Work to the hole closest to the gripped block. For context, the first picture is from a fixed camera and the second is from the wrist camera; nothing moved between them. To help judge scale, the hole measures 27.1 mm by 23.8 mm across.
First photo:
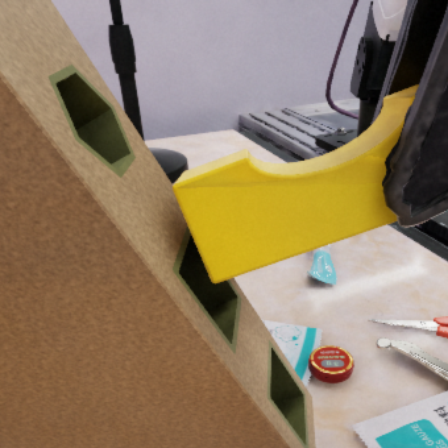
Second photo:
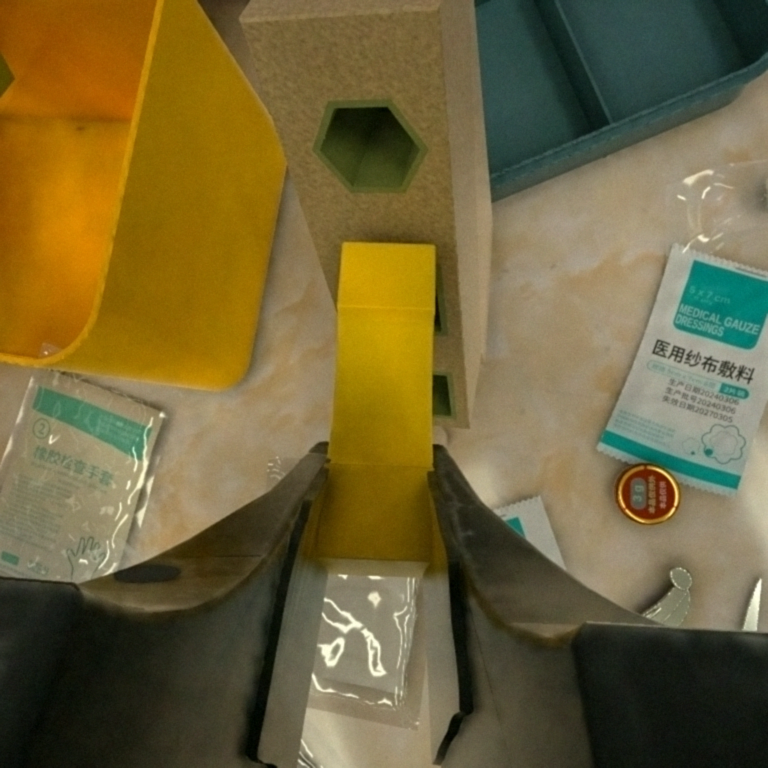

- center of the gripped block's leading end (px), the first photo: (196,226)
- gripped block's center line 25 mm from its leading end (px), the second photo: (384,355)
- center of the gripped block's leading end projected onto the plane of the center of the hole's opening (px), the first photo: (177,235)

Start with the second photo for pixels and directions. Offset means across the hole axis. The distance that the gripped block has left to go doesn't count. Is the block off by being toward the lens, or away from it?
Toward the lens, 17.1 mm.

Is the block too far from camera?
No
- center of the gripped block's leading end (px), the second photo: (388,272)
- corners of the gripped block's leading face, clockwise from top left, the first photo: (181,172), (216,257), (212,285), (170,185)
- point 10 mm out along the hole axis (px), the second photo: (392,326)

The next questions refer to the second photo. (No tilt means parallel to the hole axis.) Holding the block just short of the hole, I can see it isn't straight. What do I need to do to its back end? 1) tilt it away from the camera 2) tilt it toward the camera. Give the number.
2

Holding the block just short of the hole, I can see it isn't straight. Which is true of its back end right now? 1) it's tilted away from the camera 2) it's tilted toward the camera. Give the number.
1
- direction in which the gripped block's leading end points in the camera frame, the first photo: [-0.94, 0.32, 0.10]

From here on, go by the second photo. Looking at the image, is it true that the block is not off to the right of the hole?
Yes

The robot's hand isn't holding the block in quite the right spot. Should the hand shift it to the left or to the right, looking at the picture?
It should shift it to the right.

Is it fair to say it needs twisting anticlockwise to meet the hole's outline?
Yes
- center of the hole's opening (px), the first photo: (211,286)
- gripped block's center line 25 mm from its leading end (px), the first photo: (285,194)
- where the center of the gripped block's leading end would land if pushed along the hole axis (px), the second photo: (392,256)
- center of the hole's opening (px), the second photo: (398,300)

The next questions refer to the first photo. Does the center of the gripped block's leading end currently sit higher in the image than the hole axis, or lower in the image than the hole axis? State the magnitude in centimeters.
1.65 cm higher

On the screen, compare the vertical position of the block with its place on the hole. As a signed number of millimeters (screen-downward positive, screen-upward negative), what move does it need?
+16.5 mm

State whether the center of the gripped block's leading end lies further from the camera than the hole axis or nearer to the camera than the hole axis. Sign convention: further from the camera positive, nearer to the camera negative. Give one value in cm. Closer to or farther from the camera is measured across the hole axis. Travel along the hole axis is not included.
-0.64

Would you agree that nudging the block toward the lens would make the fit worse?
Yes
